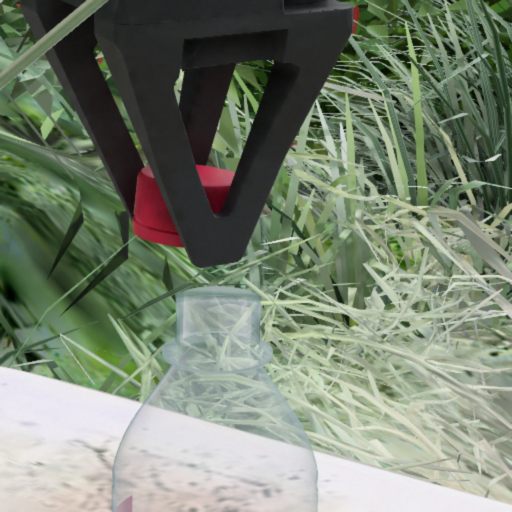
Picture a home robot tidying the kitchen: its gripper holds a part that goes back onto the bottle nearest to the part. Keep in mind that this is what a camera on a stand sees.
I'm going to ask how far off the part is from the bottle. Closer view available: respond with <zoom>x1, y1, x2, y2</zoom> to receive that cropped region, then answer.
<zoom>0, 120, 290, 410</zoom>
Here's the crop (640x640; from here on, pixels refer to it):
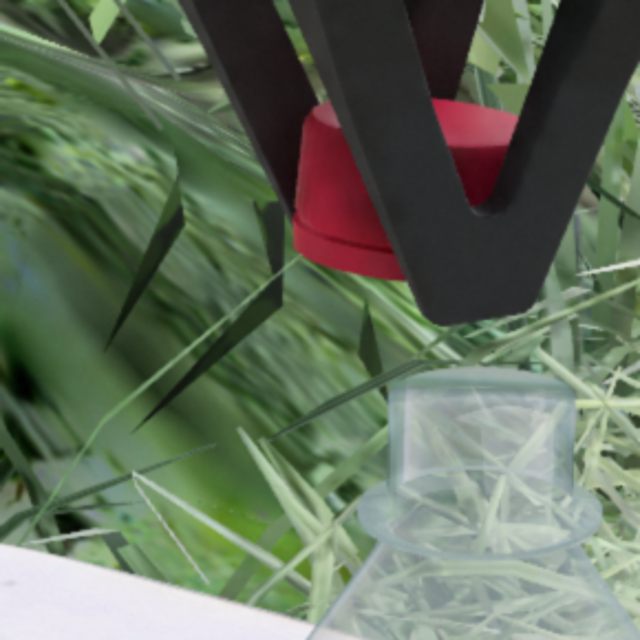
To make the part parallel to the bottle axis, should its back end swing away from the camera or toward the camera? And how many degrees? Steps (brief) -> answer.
If it were straight, the part would be seen about 73° from end-on
It's seen about 76° from end-on
Its back end leans 76 - 73 = 3° away from the camera, so its lower end points toward the camera
Final answer: toward, 3 deg
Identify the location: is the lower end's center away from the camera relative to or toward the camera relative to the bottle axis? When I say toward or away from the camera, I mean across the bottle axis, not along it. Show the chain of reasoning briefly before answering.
Lower end at [413, 252], bottle at [481, 396]
Gap along the axis ≈ 20.4 mm
Pushed straight on, it lands at [412, 400]
Its miss has a component of 4.9 px toward the camera
Scale that way ≈ 2.45 px/mm
Offset = 4.9 / 2.45 = 2.0 mm
Final answer: toward
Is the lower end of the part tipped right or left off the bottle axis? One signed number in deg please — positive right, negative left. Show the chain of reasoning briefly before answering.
Lower end at [413, 252]
10 mm back along its center line: [420, 178]
If it were straight, that would be at [414, 179]
The difference has a component of 5.7 px right
At about 7.69 px/mm, that's 5.7 / 7.69 = 0.7 mm
Its back end leans asin(0.7 / 10) = 4° that way, so its lower end points left
Final answer: -4
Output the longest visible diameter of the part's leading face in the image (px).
243 px
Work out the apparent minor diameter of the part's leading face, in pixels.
58 px
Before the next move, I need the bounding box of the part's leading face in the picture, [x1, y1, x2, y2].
[292, 222, 534, 284]
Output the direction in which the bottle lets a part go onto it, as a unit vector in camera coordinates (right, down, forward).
[-0.02, 0.95, 0.30]
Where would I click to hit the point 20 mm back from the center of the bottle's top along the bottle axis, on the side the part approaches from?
[484, 252]
